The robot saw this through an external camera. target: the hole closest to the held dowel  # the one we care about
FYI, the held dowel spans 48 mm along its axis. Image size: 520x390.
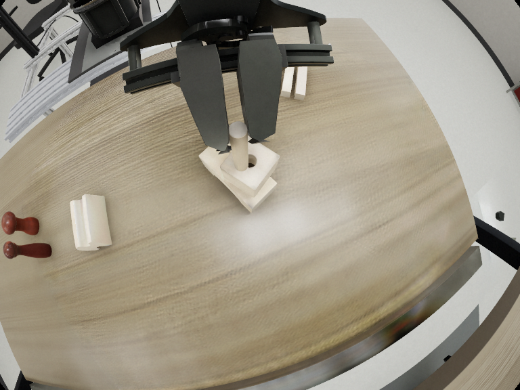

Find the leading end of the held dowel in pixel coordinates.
(241,165)
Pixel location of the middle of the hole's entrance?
(249,160)
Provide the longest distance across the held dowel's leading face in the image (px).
14 px
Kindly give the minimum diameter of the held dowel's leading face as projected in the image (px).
13 px
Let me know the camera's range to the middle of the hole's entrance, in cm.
14.9 cm
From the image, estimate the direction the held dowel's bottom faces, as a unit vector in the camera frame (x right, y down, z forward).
[-0.04, 0.22, 0.97]
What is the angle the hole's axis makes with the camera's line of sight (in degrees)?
20 deg
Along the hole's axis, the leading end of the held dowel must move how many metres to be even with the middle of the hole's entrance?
0.000 m
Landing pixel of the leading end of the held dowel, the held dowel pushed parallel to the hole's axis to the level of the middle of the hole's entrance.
(241,165)
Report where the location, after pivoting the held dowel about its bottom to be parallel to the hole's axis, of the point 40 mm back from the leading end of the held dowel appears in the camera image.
(238,139)
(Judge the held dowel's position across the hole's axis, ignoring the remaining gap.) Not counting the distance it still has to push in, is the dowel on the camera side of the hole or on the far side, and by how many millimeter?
On the camera side, 3 mm.
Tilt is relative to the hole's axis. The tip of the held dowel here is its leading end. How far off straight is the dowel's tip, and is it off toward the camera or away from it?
2°, toward the camera
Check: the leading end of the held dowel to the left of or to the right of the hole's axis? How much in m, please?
Left, 0.006 m
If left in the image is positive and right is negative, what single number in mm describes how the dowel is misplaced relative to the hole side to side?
+6 mm
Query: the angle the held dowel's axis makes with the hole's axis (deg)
2 deg
